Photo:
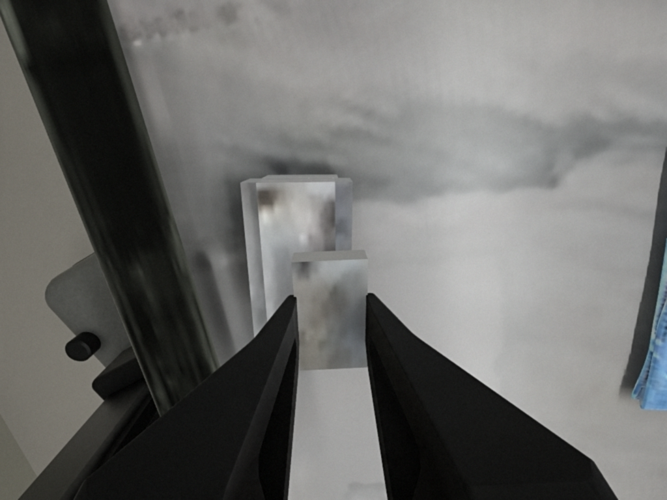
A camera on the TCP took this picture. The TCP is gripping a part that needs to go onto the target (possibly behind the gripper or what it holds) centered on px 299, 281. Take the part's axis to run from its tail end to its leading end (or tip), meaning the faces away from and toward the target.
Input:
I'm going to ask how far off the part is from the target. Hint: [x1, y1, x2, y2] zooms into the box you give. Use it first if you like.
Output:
[180, 70, 500, 390]
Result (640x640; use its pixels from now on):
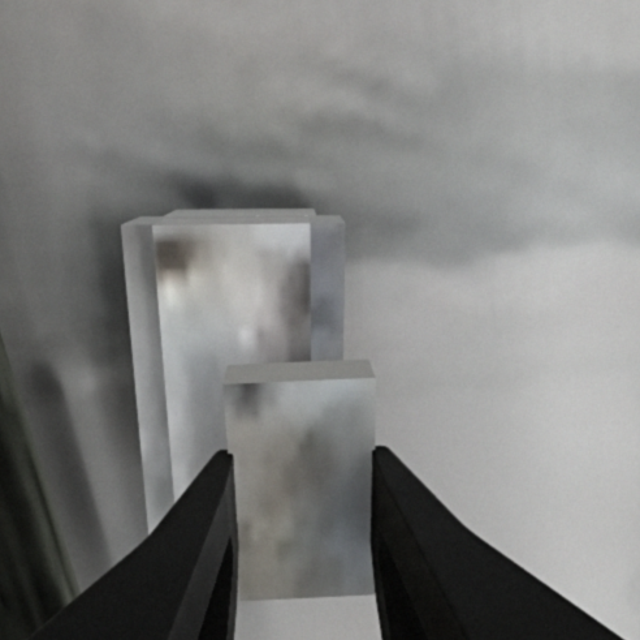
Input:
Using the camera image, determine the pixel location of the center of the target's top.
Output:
[240, 423]
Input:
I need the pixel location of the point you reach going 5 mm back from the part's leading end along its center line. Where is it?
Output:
[302, 484]
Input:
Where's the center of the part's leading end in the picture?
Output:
[302, 470]
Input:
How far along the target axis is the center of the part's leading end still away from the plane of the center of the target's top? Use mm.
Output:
12 mm
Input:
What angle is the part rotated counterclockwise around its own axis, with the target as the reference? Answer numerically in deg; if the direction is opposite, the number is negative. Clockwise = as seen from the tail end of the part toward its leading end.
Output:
1
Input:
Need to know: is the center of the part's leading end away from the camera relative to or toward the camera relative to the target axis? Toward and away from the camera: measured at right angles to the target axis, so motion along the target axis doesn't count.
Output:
away
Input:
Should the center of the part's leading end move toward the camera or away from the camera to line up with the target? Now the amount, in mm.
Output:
3 mm toward
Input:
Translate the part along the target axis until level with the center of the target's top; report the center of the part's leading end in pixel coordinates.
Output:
[301, 441]
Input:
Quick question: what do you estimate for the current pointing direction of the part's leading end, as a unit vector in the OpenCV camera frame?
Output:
[-0.03, -0.33, 0.94]
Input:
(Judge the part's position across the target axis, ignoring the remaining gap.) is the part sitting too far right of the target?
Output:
yes
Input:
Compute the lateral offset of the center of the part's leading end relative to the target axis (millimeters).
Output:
13
